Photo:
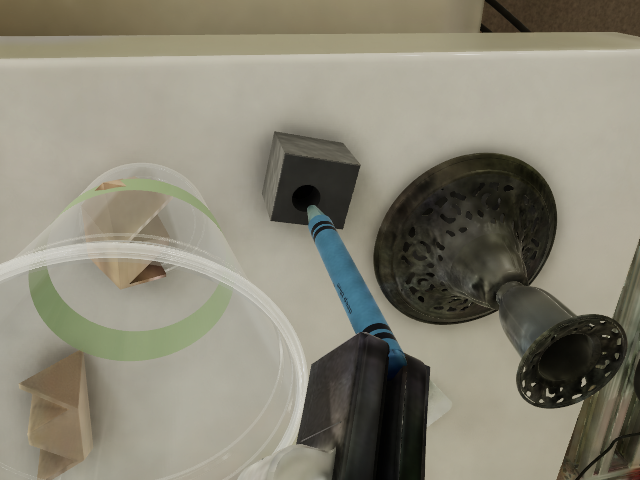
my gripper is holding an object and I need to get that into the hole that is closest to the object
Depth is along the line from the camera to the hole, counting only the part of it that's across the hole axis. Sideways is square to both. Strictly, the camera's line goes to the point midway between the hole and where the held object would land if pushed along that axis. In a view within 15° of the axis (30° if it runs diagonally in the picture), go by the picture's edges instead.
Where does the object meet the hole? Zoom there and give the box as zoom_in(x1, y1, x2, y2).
zoom_in(230, 110, 370, 250)
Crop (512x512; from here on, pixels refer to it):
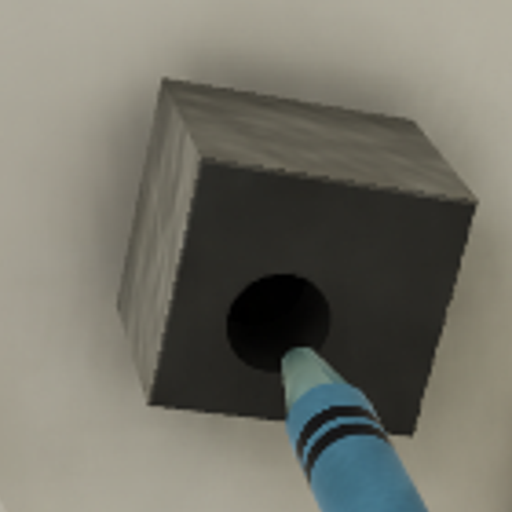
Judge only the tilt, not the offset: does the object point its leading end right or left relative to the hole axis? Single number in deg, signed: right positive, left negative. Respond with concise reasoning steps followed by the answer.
Leading end at [299, 361]
20 mm back along its center line: [349, 461]
If it were straight, that would be at [347, 460]
The difference has a component of 1.1 px right
At about 11.88 px/mm, that's 1.1 / 11.88 = 0.1 mm
Its rear end leans asin(0.1 / 20) = 0° that way
So: 0
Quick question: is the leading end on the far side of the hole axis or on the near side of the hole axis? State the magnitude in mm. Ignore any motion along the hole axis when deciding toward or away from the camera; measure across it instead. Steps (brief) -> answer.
Leading end at [299, 361], hole at [278, 323]
Gap along the axis ≈ 22.5 mm
Pushed straight in, it lands at [254, 270]
Its miss has a component of 58.8 px to the near side
Scale that way ≈ 8.76 px/mm
Offset = 58.8 / 8.76 = 6.7 mm
So: 6.7 mm to the near side
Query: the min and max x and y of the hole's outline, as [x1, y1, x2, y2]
[226, 274, 330, 372]
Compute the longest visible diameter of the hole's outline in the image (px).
107
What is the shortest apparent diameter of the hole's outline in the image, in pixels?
95
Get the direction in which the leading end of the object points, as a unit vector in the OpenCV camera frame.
[-0.22, -0.47, 0.85]
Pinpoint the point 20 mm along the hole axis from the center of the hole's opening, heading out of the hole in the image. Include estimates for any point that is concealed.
[319, 407]
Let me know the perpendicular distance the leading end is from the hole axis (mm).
6.7
